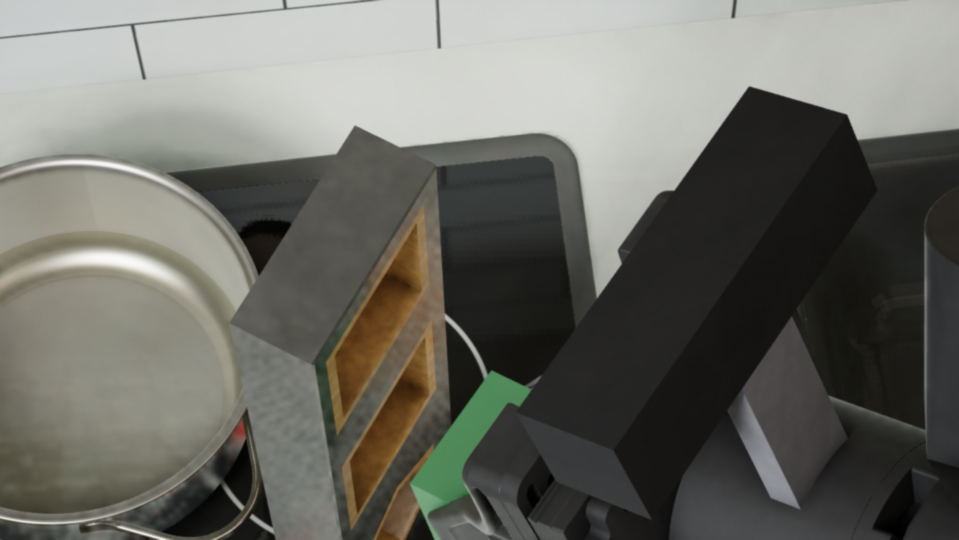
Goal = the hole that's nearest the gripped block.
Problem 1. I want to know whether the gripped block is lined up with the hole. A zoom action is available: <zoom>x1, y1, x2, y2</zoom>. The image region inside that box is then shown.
<zoom>260, 170, 630, 540</zoom>
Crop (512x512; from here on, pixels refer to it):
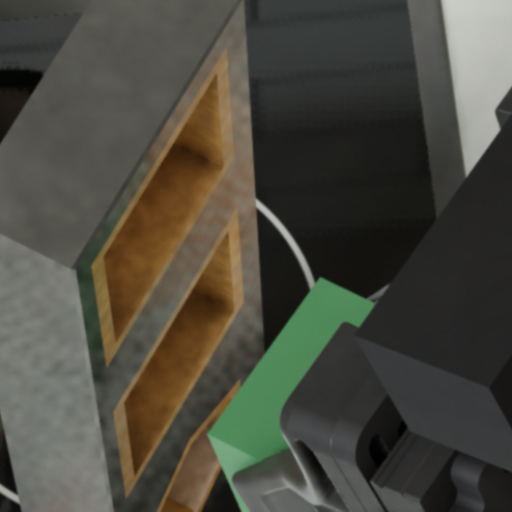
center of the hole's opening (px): [180, 355]
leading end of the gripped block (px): [284, 404]
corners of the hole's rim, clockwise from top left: [228, 230], [234, 310], [134, 476], [124, 402]
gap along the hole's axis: 22.9 mm
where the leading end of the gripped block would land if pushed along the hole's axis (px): [178, 350]
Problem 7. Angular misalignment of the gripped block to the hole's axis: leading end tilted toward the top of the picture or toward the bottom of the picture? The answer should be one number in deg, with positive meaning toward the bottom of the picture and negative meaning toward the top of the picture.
0
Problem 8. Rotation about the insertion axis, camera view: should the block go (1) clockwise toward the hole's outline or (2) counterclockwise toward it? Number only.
2
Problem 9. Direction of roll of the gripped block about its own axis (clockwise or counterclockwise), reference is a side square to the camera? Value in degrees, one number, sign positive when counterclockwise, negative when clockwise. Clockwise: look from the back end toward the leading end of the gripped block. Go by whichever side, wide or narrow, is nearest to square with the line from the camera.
-21
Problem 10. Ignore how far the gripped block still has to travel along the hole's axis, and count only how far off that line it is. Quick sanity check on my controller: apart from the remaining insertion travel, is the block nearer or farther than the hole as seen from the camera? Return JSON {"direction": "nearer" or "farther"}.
{"direction": "nearer"}
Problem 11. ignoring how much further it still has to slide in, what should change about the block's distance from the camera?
make it farther
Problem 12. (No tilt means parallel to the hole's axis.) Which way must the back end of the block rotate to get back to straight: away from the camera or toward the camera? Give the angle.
Away from the camera, 14°
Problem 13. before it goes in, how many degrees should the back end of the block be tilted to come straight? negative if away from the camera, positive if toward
-14°
